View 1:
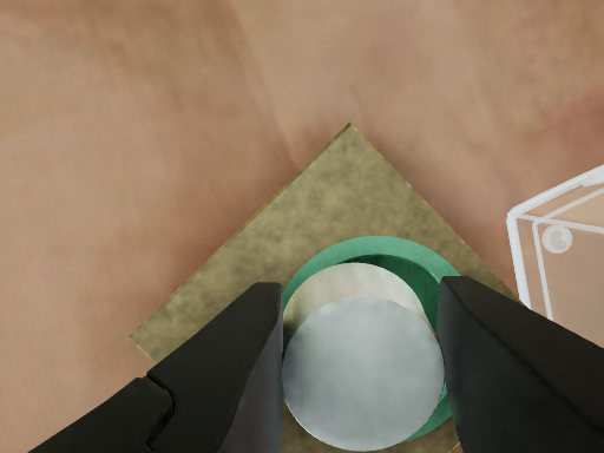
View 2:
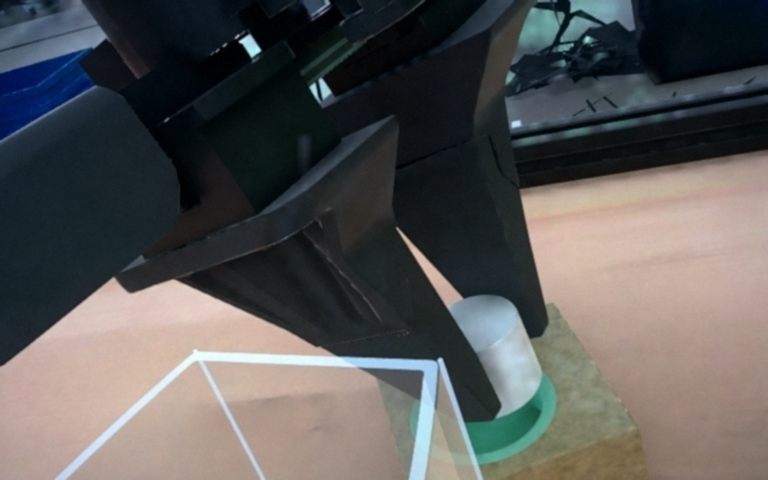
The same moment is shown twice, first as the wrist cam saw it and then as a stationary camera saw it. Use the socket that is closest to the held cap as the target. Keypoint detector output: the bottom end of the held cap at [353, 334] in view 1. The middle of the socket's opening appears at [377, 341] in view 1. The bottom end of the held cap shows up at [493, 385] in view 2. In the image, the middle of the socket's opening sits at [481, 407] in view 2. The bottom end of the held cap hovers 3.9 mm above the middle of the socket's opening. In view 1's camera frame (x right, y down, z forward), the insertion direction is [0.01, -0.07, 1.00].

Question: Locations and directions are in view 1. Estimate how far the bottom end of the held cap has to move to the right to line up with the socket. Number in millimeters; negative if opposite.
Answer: 4.1
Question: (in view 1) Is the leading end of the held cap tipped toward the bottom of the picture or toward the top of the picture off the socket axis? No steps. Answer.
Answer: up
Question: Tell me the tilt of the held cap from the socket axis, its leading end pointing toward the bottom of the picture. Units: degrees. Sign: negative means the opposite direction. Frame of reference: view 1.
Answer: -5
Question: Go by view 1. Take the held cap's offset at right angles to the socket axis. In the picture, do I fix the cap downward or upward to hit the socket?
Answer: Fix it downward in the picture.
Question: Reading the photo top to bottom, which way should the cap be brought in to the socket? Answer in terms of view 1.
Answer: Toward the bottom
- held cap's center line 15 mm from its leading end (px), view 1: [361, 367]
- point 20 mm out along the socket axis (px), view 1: [391, 375]
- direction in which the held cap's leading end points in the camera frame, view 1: [0.00, -0.15, 0.99]
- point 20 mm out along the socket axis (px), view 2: [460, 341]
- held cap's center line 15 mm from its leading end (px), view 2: [473, 335]
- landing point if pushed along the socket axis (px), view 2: [497, 397]
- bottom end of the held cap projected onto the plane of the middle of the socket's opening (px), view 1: [351, 328]
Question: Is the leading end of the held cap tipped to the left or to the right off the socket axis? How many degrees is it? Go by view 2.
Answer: right, 4°
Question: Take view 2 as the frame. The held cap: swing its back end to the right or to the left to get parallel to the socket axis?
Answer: right
